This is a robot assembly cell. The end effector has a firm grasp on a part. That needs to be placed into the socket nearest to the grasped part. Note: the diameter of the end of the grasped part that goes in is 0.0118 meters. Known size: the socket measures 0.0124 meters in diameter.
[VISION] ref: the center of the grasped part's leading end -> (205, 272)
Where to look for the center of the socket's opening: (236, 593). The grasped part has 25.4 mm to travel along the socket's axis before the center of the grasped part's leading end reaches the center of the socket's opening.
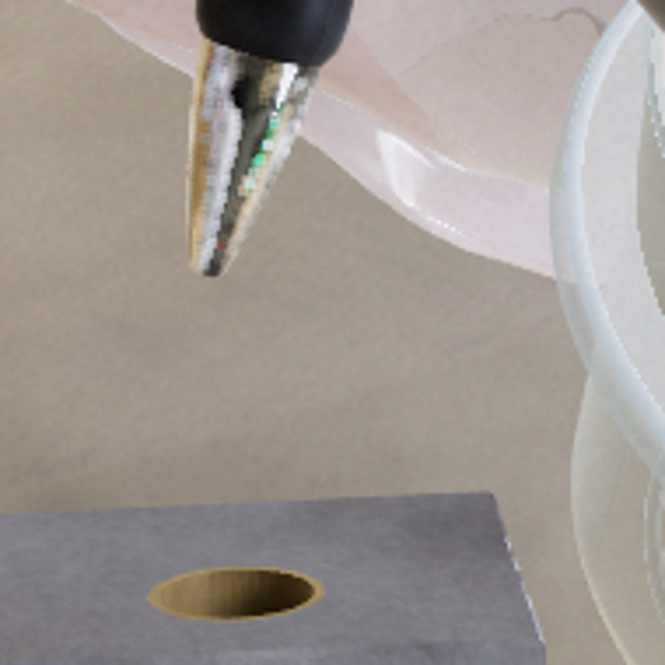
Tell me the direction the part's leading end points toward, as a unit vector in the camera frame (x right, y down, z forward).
[-0.25, 0.91, 0.33]
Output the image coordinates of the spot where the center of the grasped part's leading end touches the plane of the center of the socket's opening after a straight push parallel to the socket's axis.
(219, 582)
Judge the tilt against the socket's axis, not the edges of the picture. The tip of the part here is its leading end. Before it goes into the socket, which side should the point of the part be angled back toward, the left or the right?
It should be angled back toward the right.
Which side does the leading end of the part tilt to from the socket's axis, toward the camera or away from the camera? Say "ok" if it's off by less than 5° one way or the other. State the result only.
ok
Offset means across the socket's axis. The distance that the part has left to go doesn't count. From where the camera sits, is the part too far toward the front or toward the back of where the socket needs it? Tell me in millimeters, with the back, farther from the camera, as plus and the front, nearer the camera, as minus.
+3 mm
